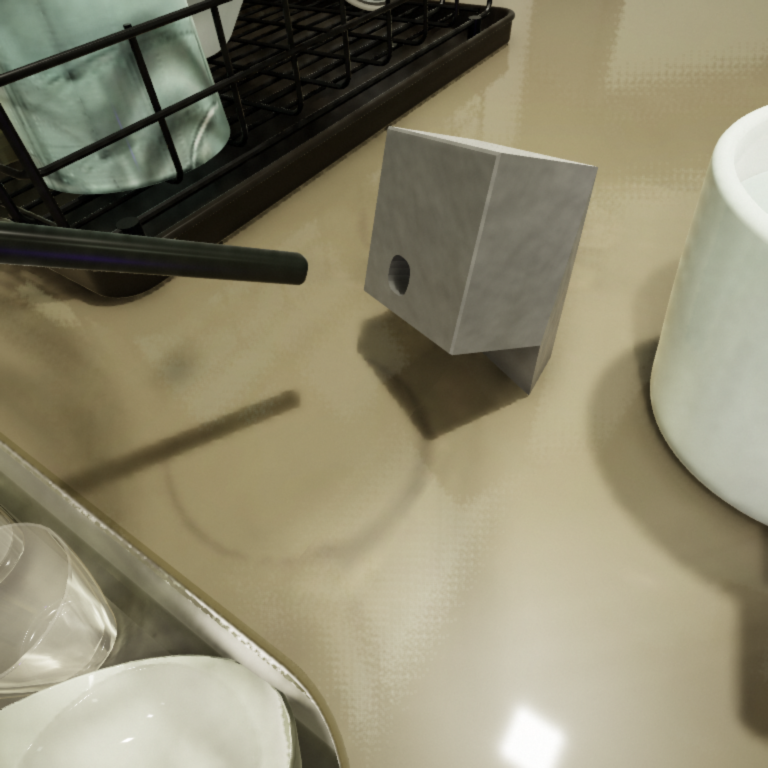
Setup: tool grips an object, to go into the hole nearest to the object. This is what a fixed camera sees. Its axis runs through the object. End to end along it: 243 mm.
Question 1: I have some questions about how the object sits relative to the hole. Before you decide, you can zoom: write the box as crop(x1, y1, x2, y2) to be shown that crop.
crop(200, 140, 500, 440)
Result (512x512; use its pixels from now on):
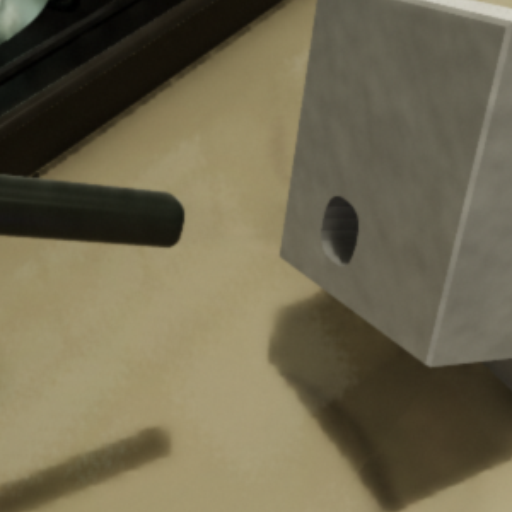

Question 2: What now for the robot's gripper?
Swing the object's rear end 5 degrees toward the bottom of the picture and 3 degrees away from the viewer, pivoting on its leading end. Move the object 1.7 mm toward the bottom of the picture and 3.8 mm toward the viewer. Then push it straight in.
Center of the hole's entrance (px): (339, 231)
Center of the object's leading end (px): (176, 220)
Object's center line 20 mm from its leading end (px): (42, 209)
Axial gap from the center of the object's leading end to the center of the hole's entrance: 26.2 mm
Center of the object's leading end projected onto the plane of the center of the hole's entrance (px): (326, 220)
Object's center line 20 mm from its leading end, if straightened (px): (40, 221)
